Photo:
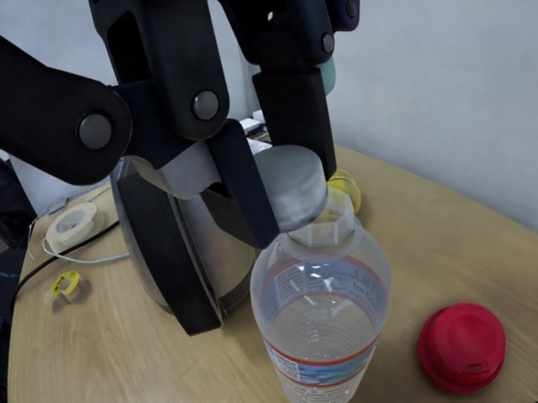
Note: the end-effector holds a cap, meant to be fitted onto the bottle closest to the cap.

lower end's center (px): (284, 199)
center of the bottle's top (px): (319, 204)
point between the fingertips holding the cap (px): (279, 199)
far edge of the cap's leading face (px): (282, 172)
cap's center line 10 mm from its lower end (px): (276, 175)
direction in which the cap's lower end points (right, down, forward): [0.26, 0.71, 0.65]
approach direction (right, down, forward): [0.15, 0.82, 0.56]
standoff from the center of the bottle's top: 4 mm
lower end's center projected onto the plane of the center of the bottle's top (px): (285, 210)
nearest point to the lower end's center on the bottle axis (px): (318, 193)
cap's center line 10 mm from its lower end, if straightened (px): (280, 172)

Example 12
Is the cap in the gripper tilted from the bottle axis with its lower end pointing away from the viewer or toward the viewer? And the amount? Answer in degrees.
8° away

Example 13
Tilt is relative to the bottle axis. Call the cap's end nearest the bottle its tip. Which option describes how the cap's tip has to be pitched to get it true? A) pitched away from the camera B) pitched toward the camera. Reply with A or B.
B

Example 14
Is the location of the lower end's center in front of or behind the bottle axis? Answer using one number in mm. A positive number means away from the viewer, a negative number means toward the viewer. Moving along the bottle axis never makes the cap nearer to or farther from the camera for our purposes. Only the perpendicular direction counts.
-1

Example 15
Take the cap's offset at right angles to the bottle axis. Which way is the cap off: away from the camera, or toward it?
toward
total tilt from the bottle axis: 10°
